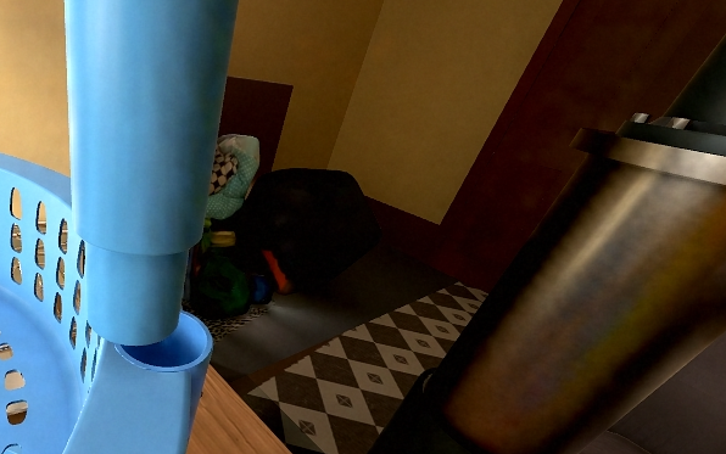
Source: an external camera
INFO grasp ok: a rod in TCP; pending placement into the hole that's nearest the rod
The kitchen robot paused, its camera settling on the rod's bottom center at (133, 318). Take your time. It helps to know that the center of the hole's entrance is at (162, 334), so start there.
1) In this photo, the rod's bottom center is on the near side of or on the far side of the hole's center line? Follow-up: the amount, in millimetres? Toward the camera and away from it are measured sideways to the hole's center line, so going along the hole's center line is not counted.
7 mm to the near side

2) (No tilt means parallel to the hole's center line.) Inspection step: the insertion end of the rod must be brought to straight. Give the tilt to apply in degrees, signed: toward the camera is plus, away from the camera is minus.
-3°

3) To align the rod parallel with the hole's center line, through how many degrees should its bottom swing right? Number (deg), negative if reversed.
-1

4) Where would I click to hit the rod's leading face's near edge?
(128, 347)

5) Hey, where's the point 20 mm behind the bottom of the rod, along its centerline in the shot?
(139, 218)

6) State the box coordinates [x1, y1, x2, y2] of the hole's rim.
[118, 308, 205, 366]

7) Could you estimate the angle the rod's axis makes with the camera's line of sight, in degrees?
55

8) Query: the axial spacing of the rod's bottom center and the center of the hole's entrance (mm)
9

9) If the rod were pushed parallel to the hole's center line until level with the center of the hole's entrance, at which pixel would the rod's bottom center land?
(130, 354)
